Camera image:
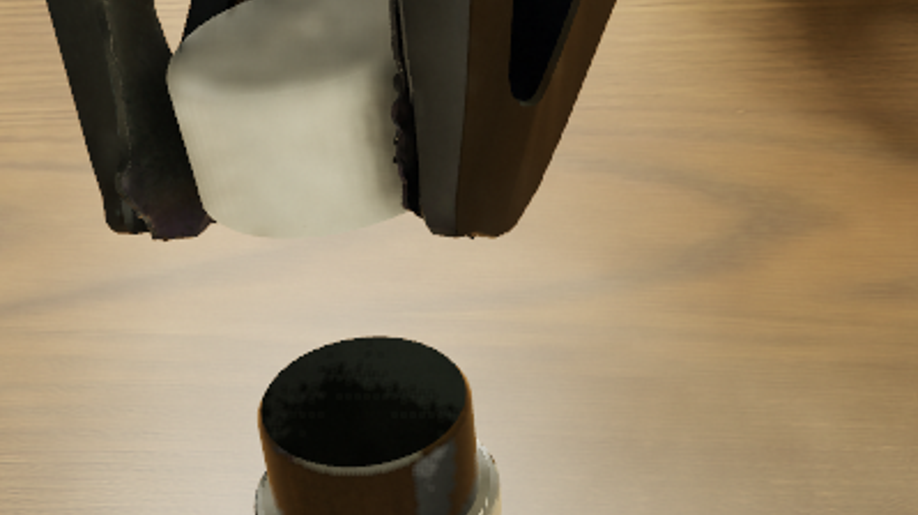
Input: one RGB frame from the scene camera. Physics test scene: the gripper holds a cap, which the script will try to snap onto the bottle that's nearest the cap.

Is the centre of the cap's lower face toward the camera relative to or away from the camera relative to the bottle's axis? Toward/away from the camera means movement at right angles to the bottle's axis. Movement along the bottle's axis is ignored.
away
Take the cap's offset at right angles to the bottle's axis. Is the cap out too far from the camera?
Yes
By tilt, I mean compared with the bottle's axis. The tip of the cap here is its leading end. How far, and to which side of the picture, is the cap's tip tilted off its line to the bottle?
6° to the right
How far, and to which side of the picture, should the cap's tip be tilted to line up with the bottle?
6° to the left
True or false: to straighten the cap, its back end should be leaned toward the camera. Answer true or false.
true
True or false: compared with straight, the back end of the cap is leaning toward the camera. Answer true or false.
false
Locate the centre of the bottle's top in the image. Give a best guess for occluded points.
(363, 398)
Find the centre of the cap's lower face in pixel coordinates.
(341, 164)
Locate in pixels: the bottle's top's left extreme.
(254, 414)
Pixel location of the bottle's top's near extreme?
(373, 469)
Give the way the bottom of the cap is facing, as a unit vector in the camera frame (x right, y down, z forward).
[0.19, 0.83, 0.53]
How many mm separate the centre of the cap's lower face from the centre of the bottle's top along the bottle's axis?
30 mm
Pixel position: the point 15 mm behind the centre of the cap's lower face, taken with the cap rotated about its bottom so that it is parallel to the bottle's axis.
(323, 36)
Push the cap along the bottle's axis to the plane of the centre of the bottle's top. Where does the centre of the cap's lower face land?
(372, 387)
